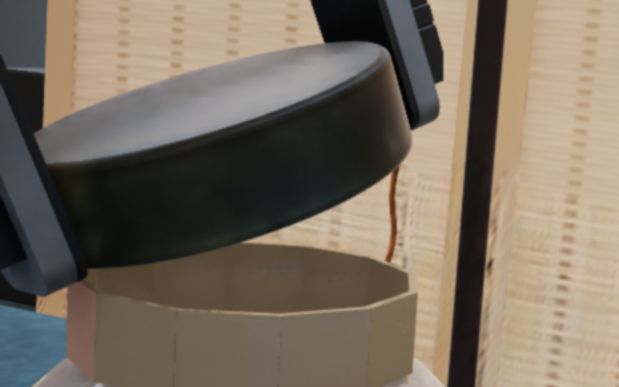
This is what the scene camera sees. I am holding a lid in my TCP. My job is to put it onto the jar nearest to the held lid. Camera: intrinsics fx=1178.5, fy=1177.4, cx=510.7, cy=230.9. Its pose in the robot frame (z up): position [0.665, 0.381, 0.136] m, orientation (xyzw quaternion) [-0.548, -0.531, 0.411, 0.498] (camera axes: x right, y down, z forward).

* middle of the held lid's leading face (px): (233, 191)
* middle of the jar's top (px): (250, 273)
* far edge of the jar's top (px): (250, 241)
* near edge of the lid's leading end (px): (238, 246)
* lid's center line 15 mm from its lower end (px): (206, 110)
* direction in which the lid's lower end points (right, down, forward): [0.23, 0.91, 0.34]
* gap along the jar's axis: 13.2 mm
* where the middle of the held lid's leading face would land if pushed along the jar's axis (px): (230, 264)

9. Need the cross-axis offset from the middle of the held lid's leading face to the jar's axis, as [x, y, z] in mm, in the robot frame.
[6.6, 4.3, 0.0]

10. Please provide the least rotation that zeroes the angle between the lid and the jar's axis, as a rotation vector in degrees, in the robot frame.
[-19, -9, 0]

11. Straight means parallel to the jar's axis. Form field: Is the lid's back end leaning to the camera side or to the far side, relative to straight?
The back end leans 7° to the camera side.

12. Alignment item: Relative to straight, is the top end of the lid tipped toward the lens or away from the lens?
The top end is tipped 7° toward the lens.

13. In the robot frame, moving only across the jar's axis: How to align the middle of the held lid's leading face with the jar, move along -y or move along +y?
+y

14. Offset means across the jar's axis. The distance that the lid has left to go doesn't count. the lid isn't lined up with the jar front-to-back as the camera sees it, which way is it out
back, away from the camera

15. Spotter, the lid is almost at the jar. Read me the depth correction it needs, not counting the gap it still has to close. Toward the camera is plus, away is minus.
+7.0 mm
